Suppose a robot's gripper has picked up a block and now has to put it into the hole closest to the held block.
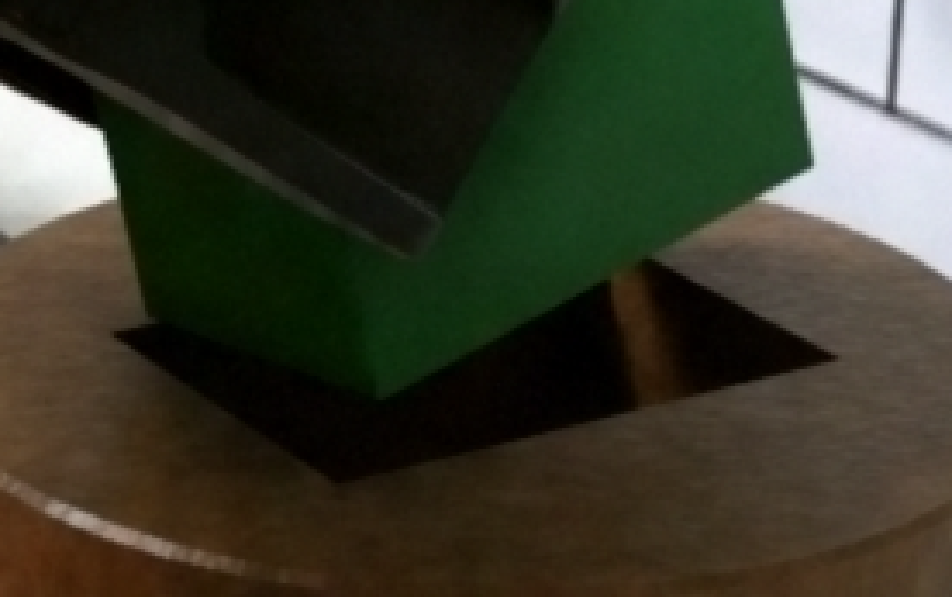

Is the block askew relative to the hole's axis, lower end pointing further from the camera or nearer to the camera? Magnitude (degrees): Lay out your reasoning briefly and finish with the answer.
If it were straight, the block would be seen about 69° from end-on
It's seen about 67° from end-on
Its back end leans 69 - 67 = 2° nearer to the camera, so its lower end points further from the camera
So: Further, 2 deg
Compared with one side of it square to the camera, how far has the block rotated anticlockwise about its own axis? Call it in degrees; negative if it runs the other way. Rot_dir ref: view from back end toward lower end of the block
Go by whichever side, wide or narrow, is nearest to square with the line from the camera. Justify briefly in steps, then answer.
Across its lower end, its midline runs from x=258, y=359 to x=690, y=134
Square to the camera, that would run from x=203, y=304 to x=760, y=181
So it's rolled about 35° anticlockwise
So: 35
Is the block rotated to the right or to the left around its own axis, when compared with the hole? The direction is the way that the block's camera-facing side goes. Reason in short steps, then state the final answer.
Across its lower end, its midline runs from x=258, y=359 to x=690, y=134
Matched to the hole, that would run from x=245, y=354 to x=703, y=138
So it's rolled about 4° to the right
So: Right
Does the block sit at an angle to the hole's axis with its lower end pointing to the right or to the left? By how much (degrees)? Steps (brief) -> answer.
Lower end at x=482, y=242
10 mm back along its center line: x=453, y=106
If it were straight, that would be at x=488, y=101
The difference has a component of 34.9 px to the left
At about 14.98 px/mm, that's 34.9 / 14.98 = 2.3 mm
Its back end leans asin(2.3 / 10) = 13° that way, so its lower end points to the right
So: Right, 13 deg
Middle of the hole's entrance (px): x=476, y=346
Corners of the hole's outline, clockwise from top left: x=108, y=333, x=594, y=228, x=842, y=359, x=337, y=484
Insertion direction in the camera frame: [-0.04, 0.97, 0.25]
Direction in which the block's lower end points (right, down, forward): [0.19, 0.94, 0.29]
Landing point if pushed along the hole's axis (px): x=478, y=344
